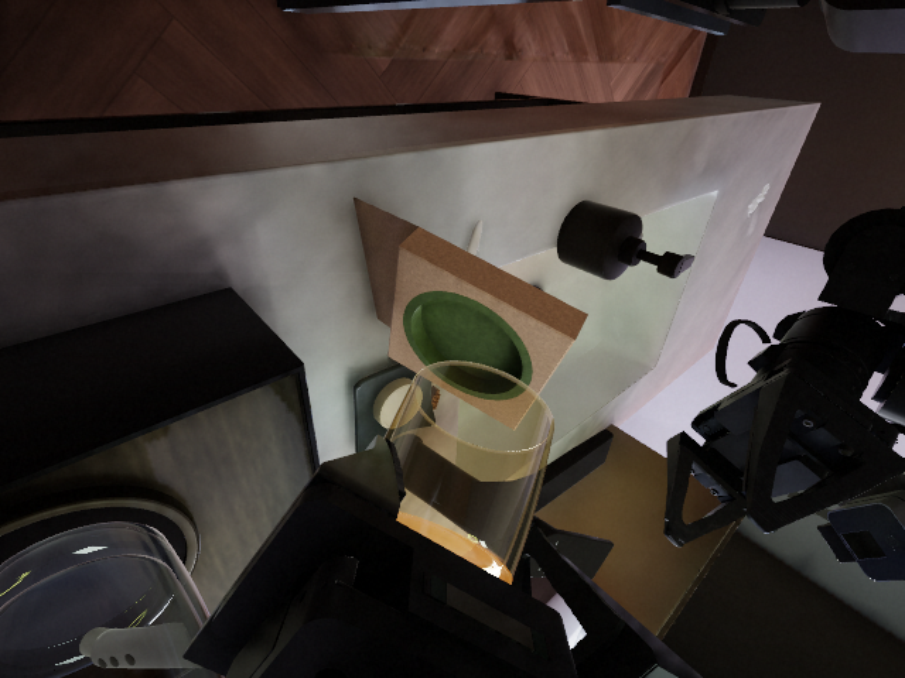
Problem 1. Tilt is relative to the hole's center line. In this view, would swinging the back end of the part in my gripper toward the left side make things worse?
No

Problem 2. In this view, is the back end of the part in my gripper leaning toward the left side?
No

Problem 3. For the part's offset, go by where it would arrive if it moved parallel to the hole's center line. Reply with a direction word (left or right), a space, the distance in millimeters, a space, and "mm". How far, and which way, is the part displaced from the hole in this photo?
right 24 mm

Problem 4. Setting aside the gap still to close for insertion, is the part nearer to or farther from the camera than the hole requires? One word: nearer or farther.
nearer

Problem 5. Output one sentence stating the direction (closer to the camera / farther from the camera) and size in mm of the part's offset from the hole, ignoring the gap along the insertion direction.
The part is 20 mm closer to the camera.

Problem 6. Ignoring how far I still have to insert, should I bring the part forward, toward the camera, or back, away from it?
I should bring it back.

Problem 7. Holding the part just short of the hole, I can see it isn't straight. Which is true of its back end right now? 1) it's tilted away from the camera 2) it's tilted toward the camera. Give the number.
2
